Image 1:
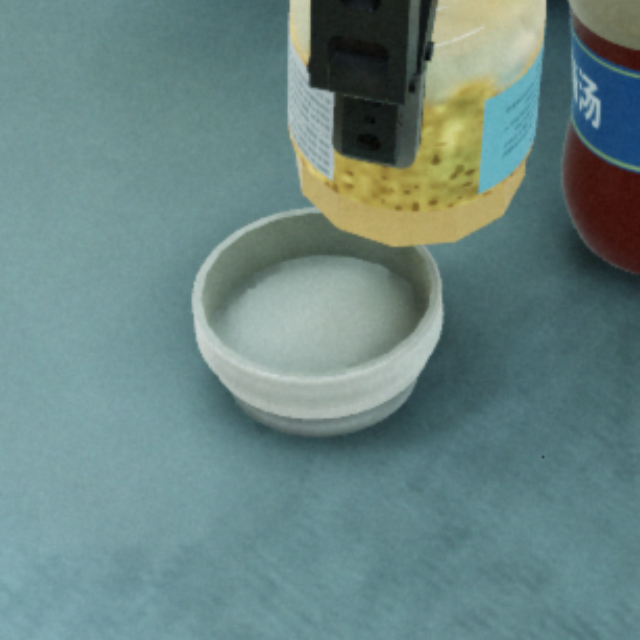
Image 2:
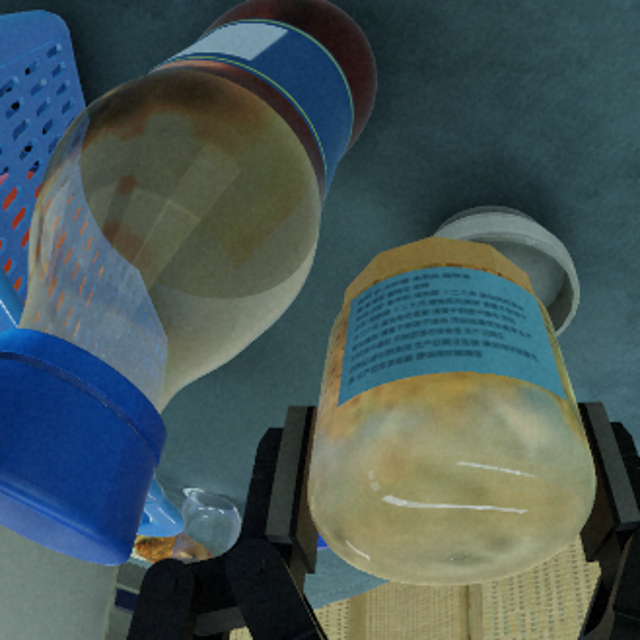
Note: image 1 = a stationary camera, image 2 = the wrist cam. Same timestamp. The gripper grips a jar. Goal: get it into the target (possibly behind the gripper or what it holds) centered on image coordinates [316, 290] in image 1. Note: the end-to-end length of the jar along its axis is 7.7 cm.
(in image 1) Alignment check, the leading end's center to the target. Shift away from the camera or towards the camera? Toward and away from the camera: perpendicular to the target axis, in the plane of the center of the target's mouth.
Towards
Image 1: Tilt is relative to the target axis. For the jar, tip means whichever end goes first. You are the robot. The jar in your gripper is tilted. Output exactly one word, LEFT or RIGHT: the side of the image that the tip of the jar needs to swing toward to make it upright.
RIGHT
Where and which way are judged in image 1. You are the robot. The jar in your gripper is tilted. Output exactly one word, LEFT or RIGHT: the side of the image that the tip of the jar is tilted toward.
LEFT
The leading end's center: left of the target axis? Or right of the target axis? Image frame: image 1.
Right
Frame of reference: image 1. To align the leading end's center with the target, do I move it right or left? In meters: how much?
0.0281 m left
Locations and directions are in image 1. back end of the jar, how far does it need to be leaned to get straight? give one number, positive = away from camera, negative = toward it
+4°
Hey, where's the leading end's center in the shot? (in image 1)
(409, 162)
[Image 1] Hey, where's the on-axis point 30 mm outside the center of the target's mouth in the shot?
(309, 212)
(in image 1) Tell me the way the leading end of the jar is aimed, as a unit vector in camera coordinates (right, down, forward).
[0.06, 0.66, 0.75]
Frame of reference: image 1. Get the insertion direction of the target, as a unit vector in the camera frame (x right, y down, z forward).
[0.13, 0.71, 0.69]
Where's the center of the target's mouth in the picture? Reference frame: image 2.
(493, 304)
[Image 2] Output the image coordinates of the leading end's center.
(440, 321)
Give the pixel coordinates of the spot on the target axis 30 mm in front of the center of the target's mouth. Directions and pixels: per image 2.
(499, 363)
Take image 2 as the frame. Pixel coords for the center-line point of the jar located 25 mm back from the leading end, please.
(444, 380)
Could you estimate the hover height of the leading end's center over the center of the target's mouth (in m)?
0.0322
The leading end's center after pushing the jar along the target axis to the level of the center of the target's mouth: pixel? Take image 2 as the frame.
(441, 258)
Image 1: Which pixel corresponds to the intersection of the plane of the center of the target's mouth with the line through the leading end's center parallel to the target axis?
(414, 247)
